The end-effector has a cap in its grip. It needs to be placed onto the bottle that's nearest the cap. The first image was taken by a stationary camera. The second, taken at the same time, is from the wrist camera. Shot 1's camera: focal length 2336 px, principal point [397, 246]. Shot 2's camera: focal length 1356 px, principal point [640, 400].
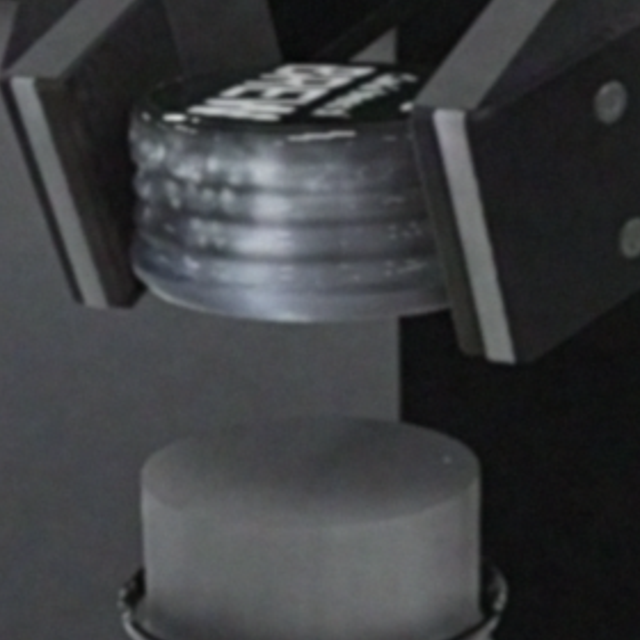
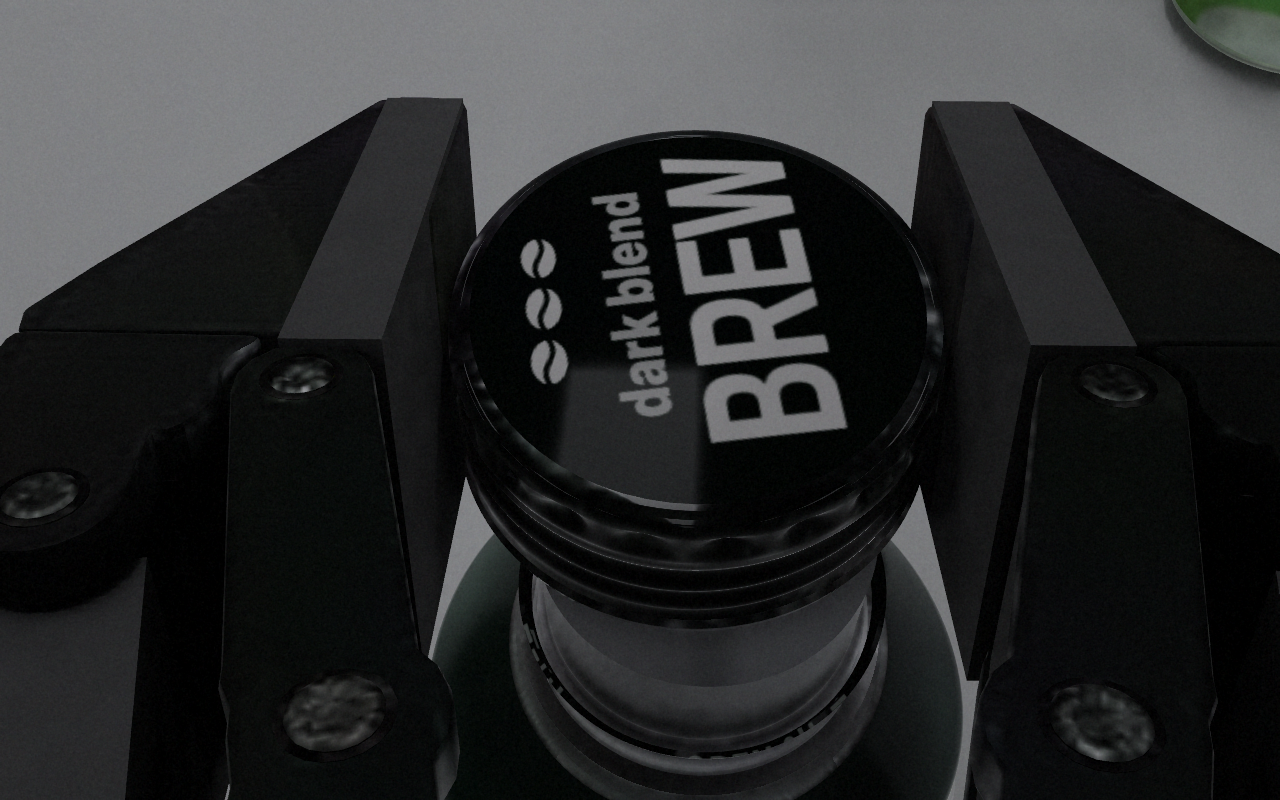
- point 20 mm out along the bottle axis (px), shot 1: [306, 273]
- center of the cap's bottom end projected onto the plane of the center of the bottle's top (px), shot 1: [333, 465]
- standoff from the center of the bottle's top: 20.0 mm
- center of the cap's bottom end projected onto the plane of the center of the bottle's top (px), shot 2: [688, 536]
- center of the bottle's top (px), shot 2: [705, 522]
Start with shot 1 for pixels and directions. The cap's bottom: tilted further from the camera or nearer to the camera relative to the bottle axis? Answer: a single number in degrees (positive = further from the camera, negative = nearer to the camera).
1
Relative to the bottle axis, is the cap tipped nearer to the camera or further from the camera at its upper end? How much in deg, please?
1° nearer
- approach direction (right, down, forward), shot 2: [0.02, 0.54, 0.84]
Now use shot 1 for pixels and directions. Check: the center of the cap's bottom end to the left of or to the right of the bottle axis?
right
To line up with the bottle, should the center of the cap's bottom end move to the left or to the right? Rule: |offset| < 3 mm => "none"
none
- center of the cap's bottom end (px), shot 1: [329, 271]
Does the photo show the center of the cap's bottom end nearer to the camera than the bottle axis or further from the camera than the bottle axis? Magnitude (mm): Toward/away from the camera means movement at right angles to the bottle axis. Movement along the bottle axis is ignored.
0.5 mm further
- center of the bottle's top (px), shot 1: [310, 468]
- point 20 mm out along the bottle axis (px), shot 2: [712, 414]
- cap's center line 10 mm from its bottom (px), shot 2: [693, 362]
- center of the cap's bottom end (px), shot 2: [691, 429]
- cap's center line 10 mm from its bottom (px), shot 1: [327, 171]
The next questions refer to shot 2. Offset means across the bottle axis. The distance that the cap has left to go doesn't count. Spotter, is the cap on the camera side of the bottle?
Yes
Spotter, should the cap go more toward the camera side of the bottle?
No
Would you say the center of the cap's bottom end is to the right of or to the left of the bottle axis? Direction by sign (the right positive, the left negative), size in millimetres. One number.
-1.7
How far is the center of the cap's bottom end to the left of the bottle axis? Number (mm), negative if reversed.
1.7
